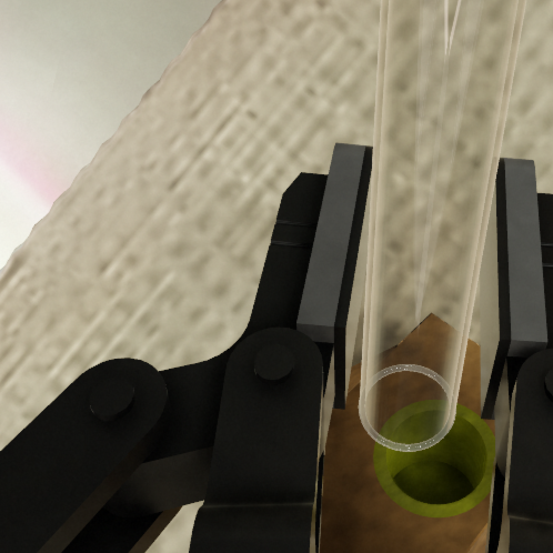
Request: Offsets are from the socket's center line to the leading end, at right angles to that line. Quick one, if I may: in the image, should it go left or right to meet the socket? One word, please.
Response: right

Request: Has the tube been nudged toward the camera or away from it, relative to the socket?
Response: Away from it

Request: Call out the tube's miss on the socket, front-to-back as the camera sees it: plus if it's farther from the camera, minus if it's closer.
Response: +5.2 mm
